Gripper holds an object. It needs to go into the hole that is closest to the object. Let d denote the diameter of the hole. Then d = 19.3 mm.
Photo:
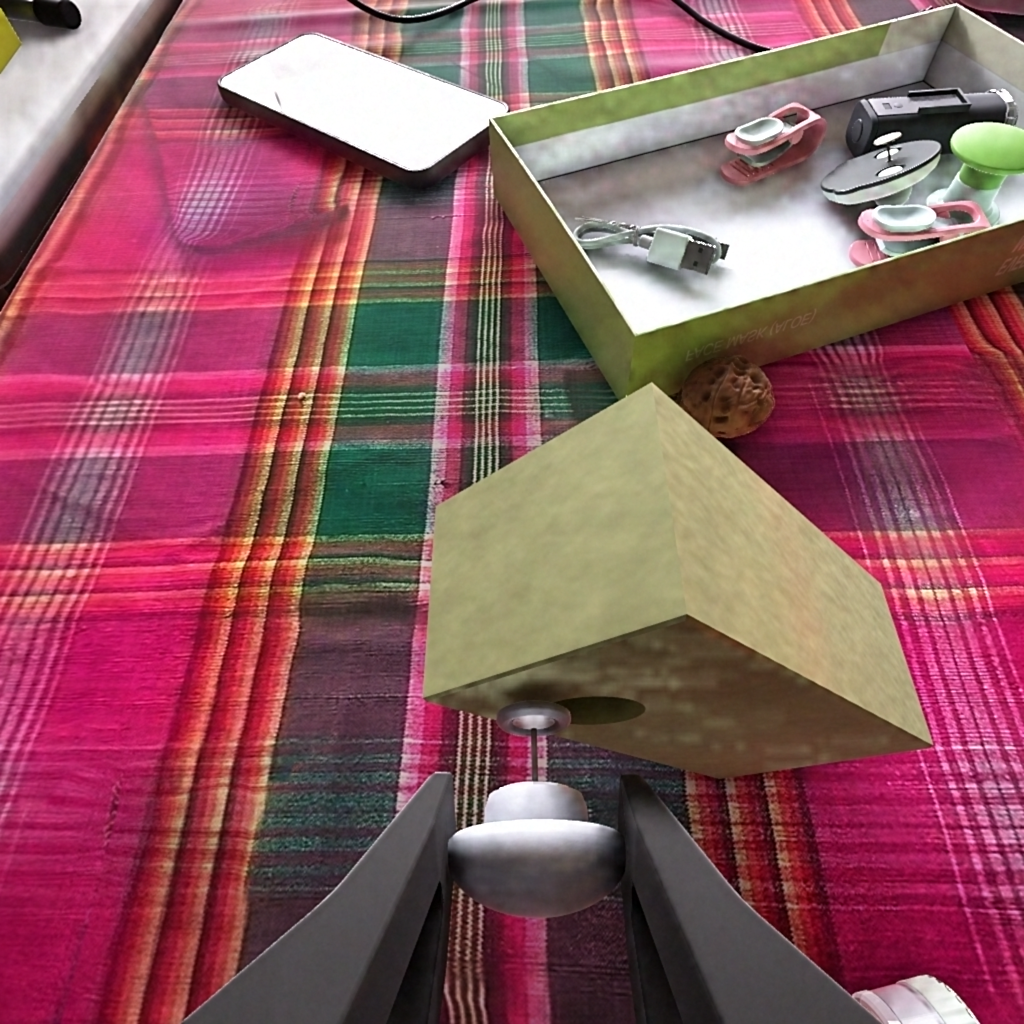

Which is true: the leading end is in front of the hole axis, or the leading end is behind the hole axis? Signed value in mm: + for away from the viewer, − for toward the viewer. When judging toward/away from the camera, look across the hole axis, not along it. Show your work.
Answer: Leading end at (533, 709), hole at (592, 711)
Gap along the axis ≈ 2.6 mm
Pushed straight in, it lands at (533, 694)
Its miss has a component of 18.9 px toward the viewer
Scale that way ≈ 1.58 px/mm
Offset = 18.9 / 1.58 = 12.0 mm
Answer: -12.0
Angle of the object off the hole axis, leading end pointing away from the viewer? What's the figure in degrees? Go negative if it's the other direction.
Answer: 5
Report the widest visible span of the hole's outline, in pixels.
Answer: 104
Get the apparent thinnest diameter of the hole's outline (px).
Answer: 28
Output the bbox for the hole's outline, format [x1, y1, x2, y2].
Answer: [541, 696, 645, 724]
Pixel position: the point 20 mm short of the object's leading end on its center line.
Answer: (536, 838)
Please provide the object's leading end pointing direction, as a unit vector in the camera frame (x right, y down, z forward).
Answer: [-0.01, -0.80, 0.60]
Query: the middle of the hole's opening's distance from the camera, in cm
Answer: 12.9 cm
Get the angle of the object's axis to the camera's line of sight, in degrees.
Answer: 70
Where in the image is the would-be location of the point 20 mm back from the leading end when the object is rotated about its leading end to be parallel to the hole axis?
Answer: (535, 840)
